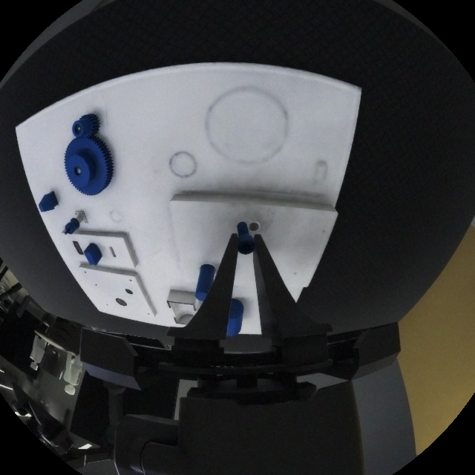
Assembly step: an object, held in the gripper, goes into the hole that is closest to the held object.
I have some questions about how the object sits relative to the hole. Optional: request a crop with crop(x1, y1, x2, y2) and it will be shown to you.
crop(200, 170, 300, 270)
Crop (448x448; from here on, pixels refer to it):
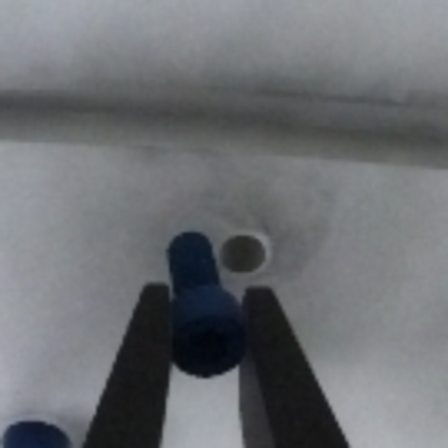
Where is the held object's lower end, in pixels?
(189, 249)
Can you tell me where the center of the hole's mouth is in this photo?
(242, 254)
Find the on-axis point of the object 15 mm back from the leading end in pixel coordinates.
(199, 298)
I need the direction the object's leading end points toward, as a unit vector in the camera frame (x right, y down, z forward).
[-0.09, -0.59, 0.80]
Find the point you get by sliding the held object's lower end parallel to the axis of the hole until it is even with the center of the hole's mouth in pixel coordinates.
(190, 211)
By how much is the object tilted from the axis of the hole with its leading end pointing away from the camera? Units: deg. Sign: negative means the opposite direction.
1.0
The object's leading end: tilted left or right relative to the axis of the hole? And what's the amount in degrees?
7.0 degrees left
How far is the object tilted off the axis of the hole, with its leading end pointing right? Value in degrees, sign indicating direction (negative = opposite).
-7.0
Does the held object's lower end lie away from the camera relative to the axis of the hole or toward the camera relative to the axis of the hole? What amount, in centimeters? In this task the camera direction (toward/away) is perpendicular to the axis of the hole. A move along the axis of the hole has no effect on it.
1.04 cm toward
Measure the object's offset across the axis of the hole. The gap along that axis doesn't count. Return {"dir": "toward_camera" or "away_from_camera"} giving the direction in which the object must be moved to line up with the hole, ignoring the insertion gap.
{"dir": "away_from_camera"}
